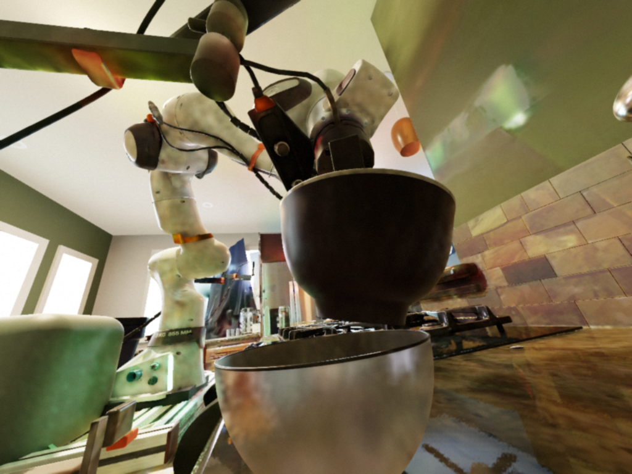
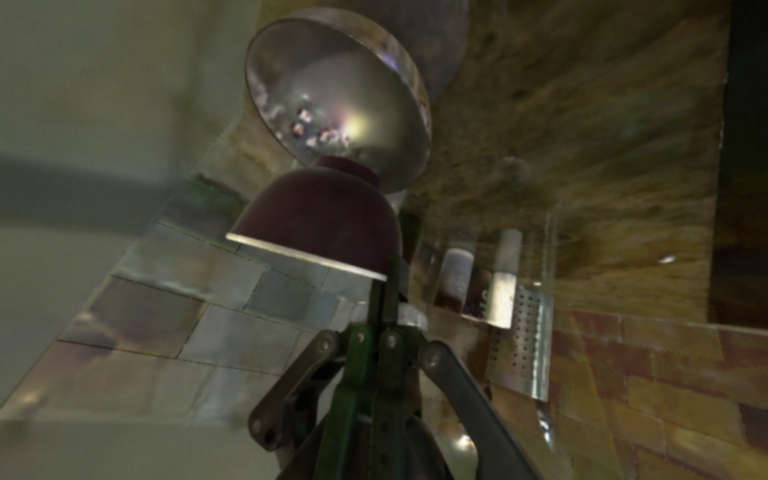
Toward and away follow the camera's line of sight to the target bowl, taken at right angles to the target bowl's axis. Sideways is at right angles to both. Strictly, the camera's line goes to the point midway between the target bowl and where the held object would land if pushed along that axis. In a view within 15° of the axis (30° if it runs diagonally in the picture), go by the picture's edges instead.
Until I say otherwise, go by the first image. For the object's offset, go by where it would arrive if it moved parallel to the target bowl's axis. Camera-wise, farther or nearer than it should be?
Nearer
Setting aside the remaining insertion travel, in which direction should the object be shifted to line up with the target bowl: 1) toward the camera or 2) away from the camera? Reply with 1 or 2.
2
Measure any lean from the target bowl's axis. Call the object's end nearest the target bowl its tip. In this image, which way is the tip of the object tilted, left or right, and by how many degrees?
Left, 11 degrees
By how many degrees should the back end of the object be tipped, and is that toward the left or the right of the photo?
11°, toward the left.
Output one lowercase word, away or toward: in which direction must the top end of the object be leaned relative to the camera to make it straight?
away
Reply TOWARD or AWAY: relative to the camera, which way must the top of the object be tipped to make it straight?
AWAY
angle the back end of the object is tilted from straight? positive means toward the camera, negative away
+3°
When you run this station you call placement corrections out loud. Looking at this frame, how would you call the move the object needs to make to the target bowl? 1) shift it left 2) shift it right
1
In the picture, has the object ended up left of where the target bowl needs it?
No
